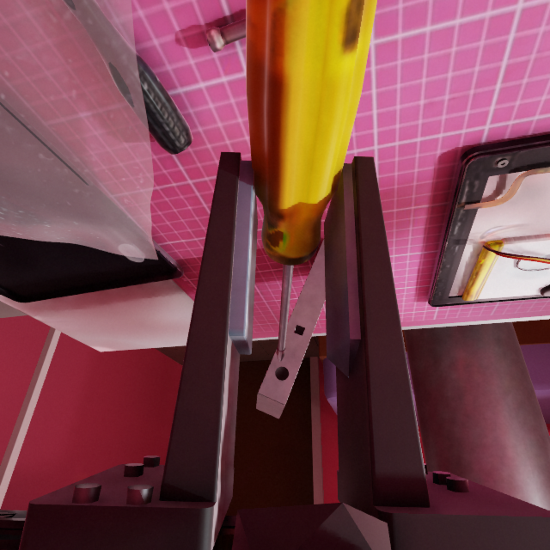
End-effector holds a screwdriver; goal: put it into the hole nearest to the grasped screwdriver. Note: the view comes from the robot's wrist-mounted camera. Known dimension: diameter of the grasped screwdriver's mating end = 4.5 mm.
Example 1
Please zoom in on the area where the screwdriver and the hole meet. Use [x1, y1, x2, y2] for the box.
[230, 310, 330, 410]
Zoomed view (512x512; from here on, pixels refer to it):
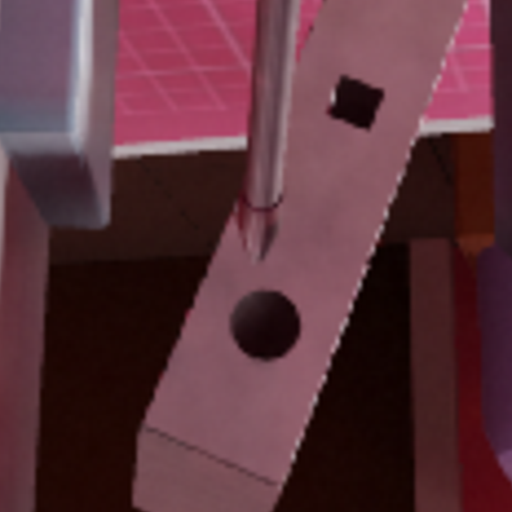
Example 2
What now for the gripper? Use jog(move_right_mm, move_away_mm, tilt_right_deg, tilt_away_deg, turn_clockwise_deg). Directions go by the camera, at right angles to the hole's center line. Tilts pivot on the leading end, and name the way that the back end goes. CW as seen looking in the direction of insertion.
jog(2.7, -2.0, 3, -1, 0)
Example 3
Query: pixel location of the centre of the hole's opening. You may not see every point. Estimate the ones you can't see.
(265, 324)
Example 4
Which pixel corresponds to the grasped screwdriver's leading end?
(256, 253)
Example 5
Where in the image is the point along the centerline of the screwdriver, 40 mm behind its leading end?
(268, 83)
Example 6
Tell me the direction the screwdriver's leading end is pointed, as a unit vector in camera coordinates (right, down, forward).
[-0.01, 0.54, 0.84]
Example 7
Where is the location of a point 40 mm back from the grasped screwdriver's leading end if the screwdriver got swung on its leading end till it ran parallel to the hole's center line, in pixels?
(295, 99)
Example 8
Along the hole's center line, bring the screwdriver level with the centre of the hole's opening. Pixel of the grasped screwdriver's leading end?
(245, 299)
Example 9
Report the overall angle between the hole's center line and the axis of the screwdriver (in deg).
4°
